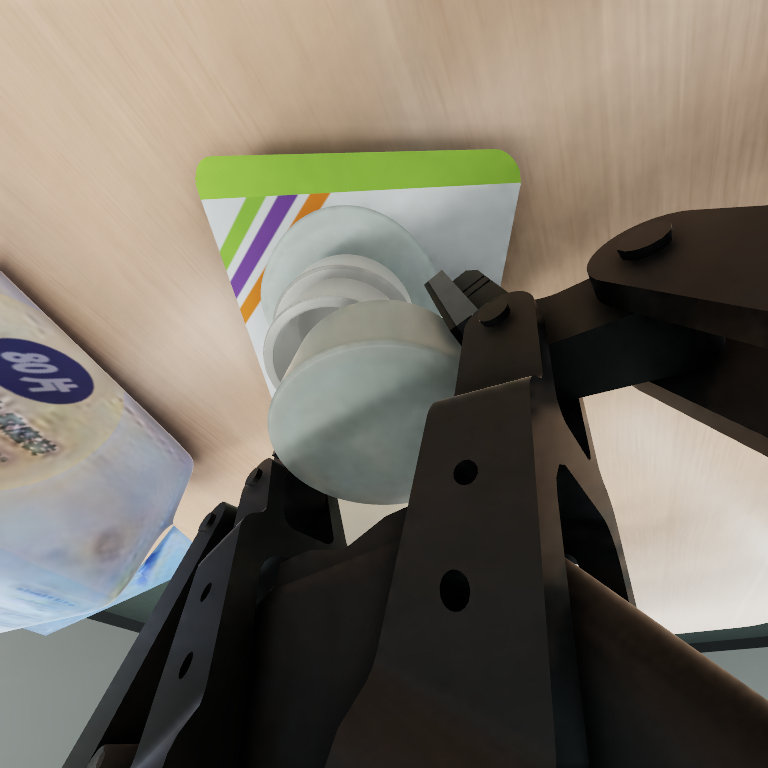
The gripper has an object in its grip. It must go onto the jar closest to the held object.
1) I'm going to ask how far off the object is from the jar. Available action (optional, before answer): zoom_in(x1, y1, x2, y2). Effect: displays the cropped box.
zoom_in(200, 120, 610, 530)
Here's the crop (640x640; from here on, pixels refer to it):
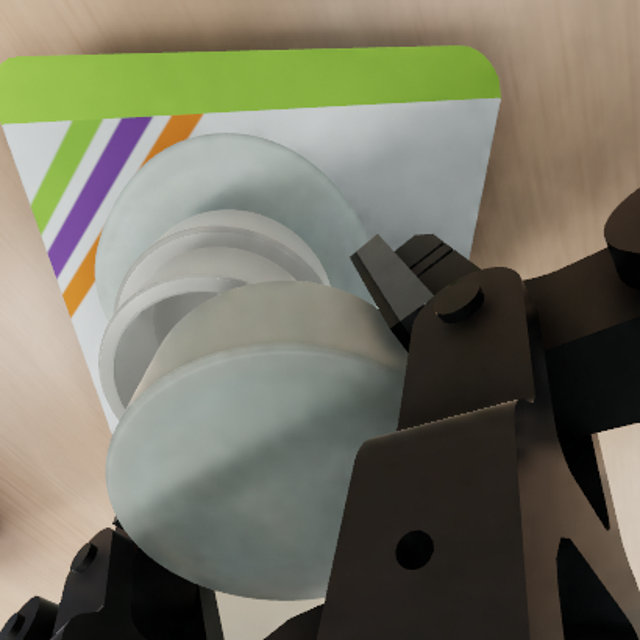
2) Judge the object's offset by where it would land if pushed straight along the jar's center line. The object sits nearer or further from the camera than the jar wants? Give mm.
Further, 2.3 mm.
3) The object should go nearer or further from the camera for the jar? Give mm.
Nearer, 2.3 mm.
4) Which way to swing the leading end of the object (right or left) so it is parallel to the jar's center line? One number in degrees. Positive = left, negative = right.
-1
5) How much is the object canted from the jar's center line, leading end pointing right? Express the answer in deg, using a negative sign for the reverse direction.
-1
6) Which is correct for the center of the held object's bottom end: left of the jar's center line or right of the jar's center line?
Right
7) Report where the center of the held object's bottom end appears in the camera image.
(286, 415)
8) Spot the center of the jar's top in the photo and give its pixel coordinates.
(214, 389)
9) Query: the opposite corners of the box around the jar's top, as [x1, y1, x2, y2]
[97, 273, 330, 474]
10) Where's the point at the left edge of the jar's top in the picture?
(96, 371)
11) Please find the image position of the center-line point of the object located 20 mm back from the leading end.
(286, 491)
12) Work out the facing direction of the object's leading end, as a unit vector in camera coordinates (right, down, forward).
[0.00, -0.58, 0.81]
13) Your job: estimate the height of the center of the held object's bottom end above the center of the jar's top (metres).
0.0019 m
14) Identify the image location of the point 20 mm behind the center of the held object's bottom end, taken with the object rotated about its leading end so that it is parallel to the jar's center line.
(284, 490)
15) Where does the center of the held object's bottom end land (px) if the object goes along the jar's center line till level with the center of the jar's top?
(286, 410)
